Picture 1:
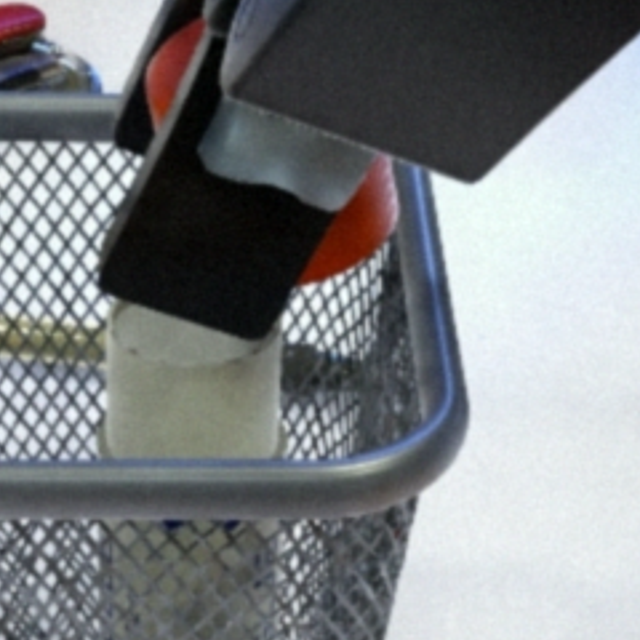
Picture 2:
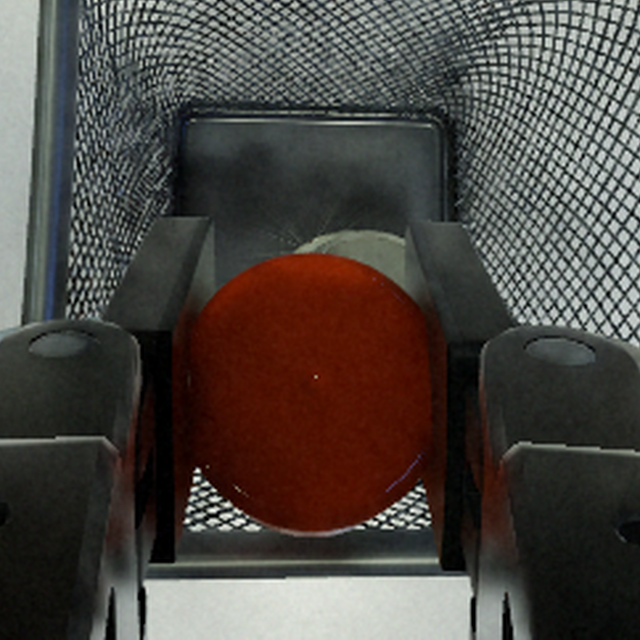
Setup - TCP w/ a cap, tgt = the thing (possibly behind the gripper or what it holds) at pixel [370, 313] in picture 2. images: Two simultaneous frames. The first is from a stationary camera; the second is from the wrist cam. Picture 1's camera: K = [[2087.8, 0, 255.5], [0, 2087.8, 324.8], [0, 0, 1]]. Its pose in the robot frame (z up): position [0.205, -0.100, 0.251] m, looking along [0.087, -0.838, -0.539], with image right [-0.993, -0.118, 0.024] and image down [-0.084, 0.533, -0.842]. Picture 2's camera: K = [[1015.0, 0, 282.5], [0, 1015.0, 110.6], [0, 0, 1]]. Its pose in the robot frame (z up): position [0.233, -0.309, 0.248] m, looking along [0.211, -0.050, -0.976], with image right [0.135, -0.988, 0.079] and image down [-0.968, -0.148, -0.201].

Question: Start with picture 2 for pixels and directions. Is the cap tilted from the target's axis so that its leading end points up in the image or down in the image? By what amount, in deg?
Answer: 12° down
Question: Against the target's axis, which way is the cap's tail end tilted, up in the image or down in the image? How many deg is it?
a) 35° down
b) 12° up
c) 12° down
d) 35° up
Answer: b
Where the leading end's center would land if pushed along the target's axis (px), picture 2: [294, 399]
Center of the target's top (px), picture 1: [194, 318]
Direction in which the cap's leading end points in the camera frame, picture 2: [0.02, 0.39, 0.92]
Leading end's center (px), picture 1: [289, 223]
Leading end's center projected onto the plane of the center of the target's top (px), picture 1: [284, 364]
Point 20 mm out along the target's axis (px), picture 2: [396, 312]
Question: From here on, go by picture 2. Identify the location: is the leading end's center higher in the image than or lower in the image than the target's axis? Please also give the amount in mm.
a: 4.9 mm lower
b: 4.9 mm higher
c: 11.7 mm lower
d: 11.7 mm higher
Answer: c
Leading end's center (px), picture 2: [310, 413]
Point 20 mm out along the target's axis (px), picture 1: [195, 186]
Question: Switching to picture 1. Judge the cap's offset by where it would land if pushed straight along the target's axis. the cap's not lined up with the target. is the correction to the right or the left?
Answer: to the left
